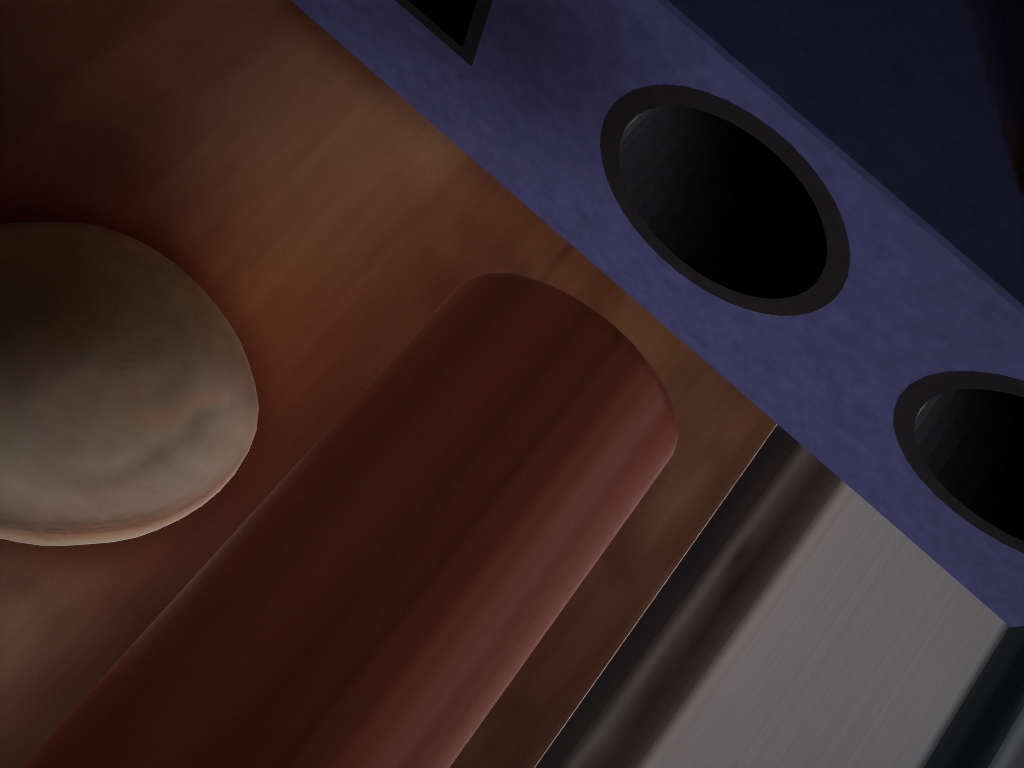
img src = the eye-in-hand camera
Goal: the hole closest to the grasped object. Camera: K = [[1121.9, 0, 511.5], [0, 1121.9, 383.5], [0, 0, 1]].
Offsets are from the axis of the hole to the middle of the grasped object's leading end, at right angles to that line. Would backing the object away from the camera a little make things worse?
No
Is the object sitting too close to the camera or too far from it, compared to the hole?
Too close
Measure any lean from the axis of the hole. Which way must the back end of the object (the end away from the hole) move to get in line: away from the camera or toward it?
Away from the camera
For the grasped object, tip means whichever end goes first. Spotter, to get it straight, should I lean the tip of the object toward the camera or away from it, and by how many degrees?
Toward the camera, 5°
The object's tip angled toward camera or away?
away
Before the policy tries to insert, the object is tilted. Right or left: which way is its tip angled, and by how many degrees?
Left, 2 degrees
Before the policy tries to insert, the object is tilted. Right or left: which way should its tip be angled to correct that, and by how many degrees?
Right, 2 degrees
